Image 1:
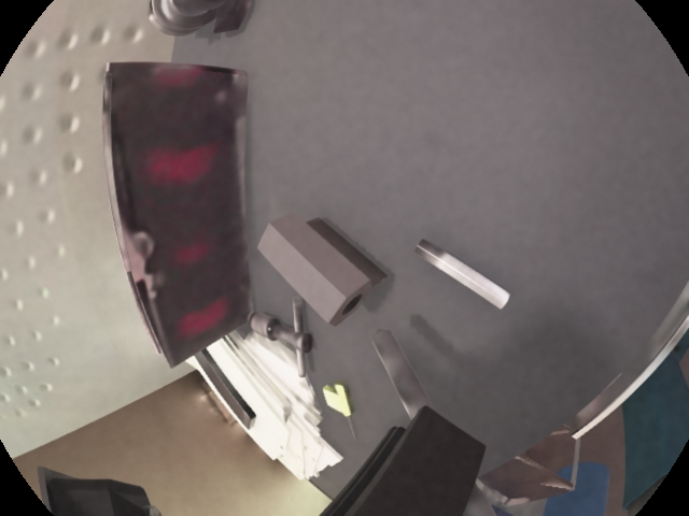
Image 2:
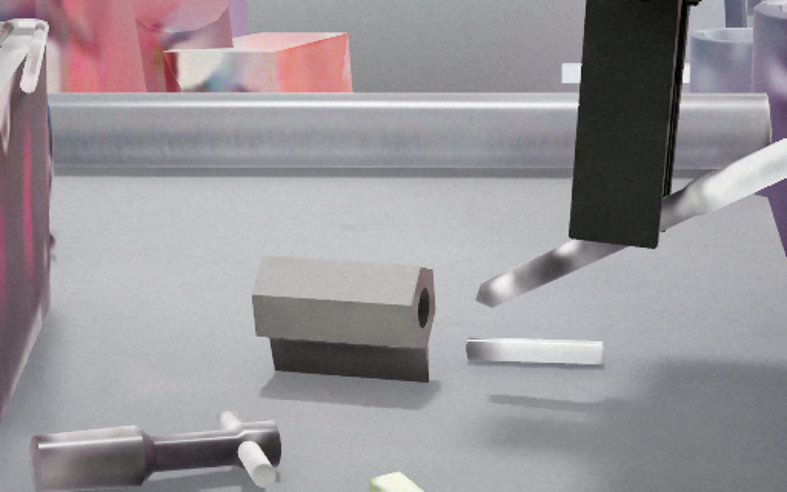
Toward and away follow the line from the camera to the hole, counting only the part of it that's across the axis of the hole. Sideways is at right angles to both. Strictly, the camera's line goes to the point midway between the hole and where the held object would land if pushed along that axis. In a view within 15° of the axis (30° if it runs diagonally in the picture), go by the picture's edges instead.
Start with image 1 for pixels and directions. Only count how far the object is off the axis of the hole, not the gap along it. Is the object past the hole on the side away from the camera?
No
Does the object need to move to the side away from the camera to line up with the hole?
Yes
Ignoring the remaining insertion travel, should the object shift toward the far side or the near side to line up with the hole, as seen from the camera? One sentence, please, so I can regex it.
It should shift toward the far side.
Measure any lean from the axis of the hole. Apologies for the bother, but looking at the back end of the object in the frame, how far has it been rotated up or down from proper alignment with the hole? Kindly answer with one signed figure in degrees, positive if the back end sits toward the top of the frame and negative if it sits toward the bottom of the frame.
-17.1°
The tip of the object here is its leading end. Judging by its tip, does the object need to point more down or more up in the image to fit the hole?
down
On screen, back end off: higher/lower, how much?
Lower, 17.1°
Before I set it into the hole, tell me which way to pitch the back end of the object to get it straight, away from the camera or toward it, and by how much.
Away from the camera by 22.1°
